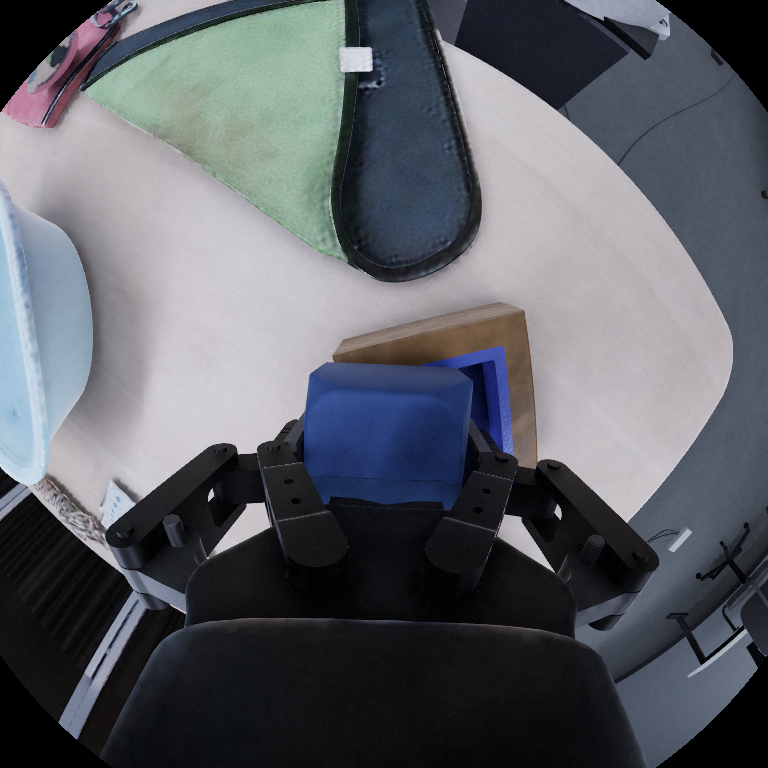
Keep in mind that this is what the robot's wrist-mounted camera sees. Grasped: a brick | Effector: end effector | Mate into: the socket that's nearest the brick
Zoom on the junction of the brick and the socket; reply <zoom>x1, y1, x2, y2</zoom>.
<zoom>150, 150, 590, 590</zoom>
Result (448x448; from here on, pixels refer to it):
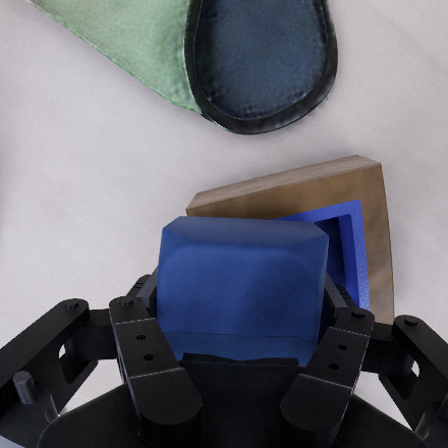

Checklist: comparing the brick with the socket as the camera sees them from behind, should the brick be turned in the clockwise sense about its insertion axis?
No

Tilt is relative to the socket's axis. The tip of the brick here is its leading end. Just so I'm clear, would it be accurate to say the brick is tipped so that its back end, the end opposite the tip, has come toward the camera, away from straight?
Yes

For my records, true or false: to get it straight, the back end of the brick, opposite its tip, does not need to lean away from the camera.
False

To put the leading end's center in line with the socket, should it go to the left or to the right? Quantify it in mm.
28.7 mm right

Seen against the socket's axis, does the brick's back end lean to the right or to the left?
right

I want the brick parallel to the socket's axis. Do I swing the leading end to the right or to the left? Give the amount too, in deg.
2° right

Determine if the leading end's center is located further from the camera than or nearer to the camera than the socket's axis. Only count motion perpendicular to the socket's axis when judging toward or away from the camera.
nearer

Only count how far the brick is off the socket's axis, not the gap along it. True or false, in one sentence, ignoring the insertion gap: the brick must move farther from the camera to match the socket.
True, it must move farther from the camera.

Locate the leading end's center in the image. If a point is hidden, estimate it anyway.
(242, 284)

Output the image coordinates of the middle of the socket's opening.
(299, 287)

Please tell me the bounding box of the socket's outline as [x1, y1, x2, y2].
[221, 213, 363, 348]

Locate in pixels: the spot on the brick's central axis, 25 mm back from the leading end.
(242, 304)

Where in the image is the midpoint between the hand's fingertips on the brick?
(242, 289)

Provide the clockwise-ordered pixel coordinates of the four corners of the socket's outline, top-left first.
(221, 244), (350, 213), (363, 322), (253, 348)

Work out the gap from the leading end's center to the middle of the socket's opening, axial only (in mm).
8.0

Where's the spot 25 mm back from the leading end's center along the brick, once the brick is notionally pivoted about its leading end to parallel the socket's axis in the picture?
(241, 312)

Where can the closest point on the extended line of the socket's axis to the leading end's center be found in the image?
(301, 295)

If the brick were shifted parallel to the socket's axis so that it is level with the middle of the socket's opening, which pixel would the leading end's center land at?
(242, 277)
